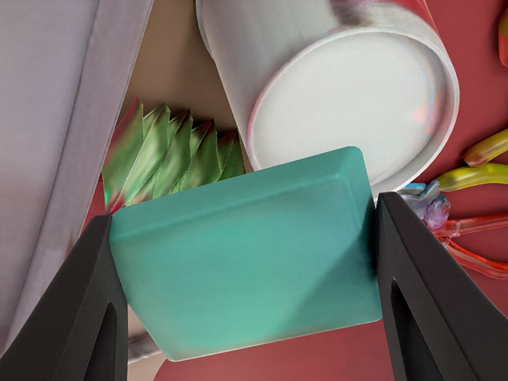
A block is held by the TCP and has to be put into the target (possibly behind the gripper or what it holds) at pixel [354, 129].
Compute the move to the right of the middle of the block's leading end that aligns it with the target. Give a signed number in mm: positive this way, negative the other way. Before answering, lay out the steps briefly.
Leading end at (262, 250), target at (354, 129)
Gap along the axis ≈ 34.9 mm
Pushed straight in, it lands at (237, 144)
Its miss has a component of 115.2 px to the left
Scale that way ≈ 4.17 px/mm
Offset = 115.2 / 4.17 = 27.6 mm
Answer: +27.6
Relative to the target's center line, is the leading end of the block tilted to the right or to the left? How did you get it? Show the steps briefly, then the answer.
Leading end at (262, 250)
10 mm back along its center line: (265, 290)
If it were straight, that would be at (271, 289)
The difference has a component of 5.5 px to the left
At about 5.39 px/mm, that's 5.5 / 5.39 = 1.0 mm
Its rear end leans asin(1.0 / 10) = 6° that way, so its leading end points to the right
Answer: right
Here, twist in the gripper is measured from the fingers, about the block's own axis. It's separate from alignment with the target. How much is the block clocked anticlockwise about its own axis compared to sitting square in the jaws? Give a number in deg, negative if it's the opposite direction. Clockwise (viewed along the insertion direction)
+14
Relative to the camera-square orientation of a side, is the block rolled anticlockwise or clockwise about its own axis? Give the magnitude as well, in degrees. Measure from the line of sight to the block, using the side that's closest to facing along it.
13° anticlockwise
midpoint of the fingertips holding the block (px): (247, 222)
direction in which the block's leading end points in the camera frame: [-0.05, -0.66, 0.75]
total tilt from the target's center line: 6°
